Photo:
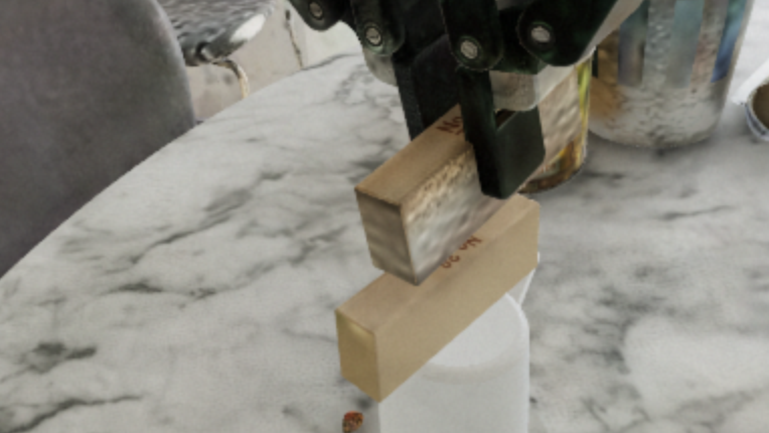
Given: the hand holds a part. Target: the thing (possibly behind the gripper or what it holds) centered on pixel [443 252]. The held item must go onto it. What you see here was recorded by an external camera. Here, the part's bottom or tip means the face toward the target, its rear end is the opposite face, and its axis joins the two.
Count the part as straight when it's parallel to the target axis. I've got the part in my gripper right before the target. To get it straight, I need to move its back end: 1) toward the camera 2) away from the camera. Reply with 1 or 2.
2
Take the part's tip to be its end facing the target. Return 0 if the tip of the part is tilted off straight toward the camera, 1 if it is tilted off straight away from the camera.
1
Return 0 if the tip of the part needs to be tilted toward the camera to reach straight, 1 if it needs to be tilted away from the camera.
0
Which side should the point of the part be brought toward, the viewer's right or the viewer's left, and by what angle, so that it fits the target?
The viewer's left, 7°
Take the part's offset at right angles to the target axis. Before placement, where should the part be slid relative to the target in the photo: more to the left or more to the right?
It should be slid more to the left.
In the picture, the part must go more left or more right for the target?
More left
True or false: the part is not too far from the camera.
True
